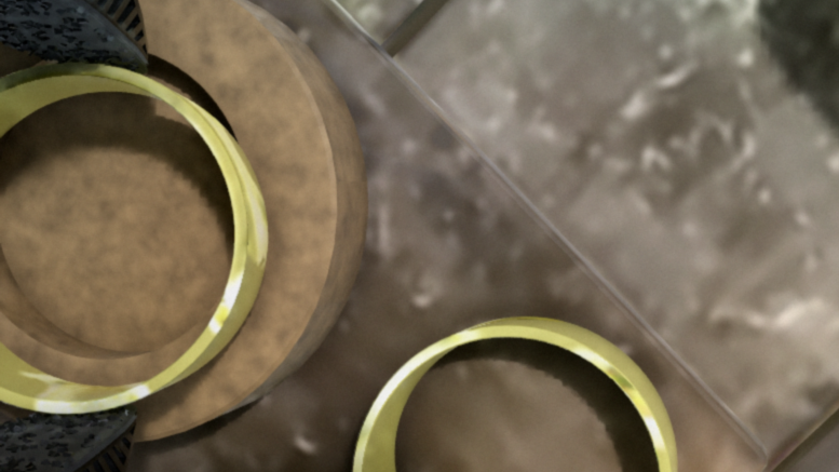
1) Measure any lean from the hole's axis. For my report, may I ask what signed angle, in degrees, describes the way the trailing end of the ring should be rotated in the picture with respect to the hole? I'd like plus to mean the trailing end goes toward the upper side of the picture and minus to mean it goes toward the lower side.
-2°

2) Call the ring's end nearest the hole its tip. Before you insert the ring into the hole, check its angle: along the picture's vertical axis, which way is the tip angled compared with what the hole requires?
Down

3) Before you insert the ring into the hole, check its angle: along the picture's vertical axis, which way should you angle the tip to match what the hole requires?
Up

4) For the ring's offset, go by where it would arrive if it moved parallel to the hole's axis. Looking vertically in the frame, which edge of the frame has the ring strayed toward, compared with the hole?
The bottom edge

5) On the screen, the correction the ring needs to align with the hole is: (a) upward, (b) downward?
(a) upward

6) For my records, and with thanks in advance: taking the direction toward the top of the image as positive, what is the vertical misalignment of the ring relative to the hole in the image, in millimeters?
-5.9 mm

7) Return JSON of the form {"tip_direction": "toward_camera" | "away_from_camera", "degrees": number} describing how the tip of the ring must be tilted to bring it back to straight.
{"tip_direction": "toward_camera", "degrees": 13}

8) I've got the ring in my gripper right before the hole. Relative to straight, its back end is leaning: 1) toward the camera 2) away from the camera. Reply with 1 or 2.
1

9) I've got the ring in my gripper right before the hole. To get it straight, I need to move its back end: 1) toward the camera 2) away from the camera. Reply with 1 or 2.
2

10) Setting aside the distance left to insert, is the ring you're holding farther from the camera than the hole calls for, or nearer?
Nearer

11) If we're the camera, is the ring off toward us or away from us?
toward us
